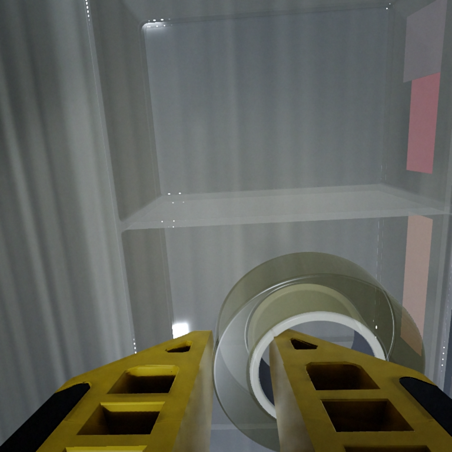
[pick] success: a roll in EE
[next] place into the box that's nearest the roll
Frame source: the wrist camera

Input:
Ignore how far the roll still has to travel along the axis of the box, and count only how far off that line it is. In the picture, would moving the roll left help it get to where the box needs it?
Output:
Yes
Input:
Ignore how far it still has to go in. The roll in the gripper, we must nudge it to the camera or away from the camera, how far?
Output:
To the camera, 2.8 mm.
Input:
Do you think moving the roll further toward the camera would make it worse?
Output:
No
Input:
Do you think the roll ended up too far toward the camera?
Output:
No
